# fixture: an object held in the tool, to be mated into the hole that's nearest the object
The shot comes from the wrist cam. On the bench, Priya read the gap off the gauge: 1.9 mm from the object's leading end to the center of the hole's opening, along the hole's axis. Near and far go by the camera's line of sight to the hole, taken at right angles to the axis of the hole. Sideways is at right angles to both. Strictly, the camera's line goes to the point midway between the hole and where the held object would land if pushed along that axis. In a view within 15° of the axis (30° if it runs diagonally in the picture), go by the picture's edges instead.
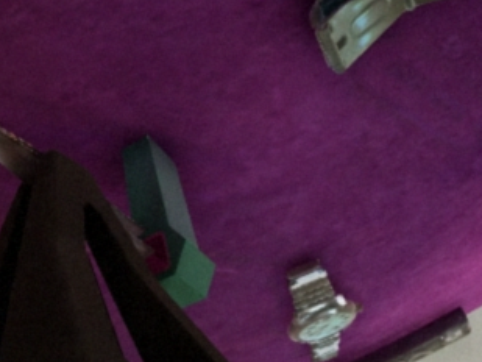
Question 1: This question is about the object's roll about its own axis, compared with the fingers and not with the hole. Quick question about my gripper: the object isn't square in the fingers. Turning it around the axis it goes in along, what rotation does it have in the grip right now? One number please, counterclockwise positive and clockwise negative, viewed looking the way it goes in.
11°
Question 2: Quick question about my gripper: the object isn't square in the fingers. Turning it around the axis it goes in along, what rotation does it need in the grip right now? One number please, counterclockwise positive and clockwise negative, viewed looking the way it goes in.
-11°
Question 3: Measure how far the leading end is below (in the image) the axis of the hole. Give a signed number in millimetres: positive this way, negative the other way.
0
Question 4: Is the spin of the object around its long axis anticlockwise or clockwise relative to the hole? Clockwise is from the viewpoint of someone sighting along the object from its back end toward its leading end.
anticlockwise
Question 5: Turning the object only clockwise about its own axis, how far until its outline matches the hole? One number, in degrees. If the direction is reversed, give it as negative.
11
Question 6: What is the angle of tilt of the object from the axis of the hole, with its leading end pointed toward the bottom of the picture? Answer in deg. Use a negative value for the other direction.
-3
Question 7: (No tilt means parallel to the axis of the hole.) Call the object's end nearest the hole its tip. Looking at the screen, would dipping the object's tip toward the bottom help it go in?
Yes
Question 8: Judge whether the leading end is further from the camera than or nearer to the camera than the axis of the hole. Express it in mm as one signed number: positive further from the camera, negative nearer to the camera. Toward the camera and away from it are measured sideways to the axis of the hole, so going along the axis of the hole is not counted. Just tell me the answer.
3
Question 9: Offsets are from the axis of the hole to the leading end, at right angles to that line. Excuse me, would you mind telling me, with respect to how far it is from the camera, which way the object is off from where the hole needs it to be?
Too far from the camera
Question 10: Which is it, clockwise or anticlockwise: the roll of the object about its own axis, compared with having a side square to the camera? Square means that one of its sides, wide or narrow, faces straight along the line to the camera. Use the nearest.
clockwise
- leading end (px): (144, 245)
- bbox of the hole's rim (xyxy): [140, 233, 168, 276]
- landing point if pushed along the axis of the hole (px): (147, 247)
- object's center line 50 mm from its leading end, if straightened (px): (27, 152)
